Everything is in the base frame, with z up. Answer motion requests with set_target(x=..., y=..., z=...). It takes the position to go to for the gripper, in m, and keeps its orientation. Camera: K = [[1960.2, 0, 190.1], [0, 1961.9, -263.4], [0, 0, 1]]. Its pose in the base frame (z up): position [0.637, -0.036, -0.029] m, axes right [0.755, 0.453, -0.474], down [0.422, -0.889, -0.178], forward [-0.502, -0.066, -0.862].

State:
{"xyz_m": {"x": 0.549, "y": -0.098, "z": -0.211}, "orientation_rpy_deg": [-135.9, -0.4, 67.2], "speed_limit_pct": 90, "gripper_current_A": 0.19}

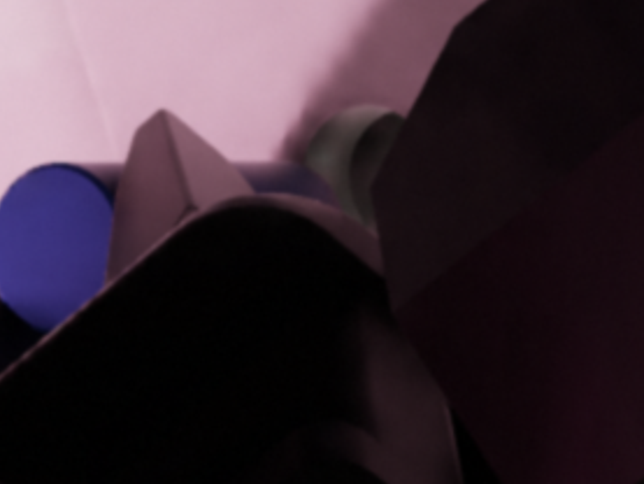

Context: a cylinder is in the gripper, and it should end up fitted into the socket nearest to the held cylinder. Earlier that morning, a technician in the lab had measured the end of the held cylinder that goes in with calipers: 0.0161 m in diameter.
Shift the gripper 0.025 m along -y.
set_target(x=0.549, y=-0.123, z=-0.211)

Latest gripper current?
0.19 A

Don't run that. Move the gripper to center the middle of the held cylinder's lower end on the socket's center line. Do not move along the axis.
set_target(x=0.554, y=-0.088, z=-0.211)
